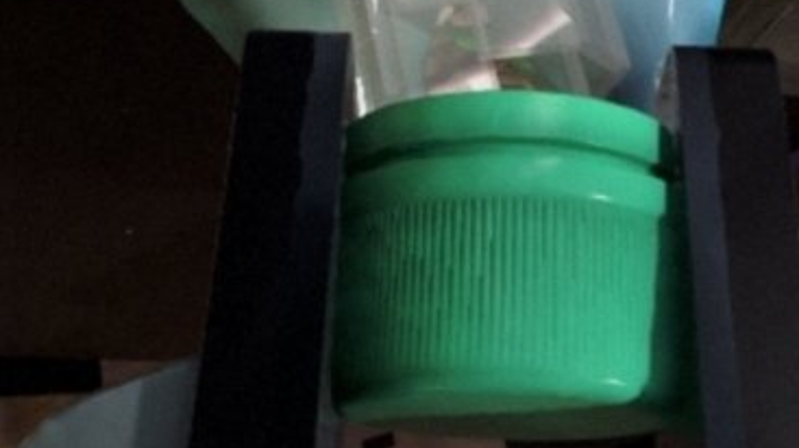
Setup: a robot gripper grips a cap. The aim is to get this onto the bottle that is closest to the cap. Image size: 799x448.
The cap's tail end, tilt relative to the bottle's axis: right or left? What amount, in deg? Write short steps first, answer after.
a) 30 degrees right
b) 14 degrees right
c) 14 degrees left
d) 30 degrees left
Leading end at (507, 148)
10 mm back along its center line: (506, 284)
If it were straight, that would be at (541, 280)
The difference has a component of 34.8 px left
At about 14.18 px/mm, that's 34.8 / 14.18 = 2.5 mm
Its tail end leans asin(2.5 / 10) = 14° that way, so its leading end points right
Answer: c

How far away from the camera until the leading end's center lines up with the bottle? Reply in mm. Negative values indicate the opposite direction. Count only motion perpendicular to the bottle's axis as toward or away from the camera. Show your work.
Leading end at (507, 148), bottle at (496, 101)
Gap along the axis ≈ 3.7 mm
Pushed straight on, it lands at (495, 101)
Its miss has a component of 0.5 px closer to the camera
Scale that way ≈ 4.47 px/mm
Offset = 0.5 / 4.47 = 0.1 mm
Answer: +0.1
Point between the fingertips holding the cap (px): (507, 93)
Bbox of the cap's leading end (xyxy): [340, 88, 677, 196]
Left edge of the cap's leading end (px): (342, 150)
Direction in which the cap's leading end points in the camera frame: [0.03, -0.89, 0.46]
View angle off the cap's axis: 72 degrees
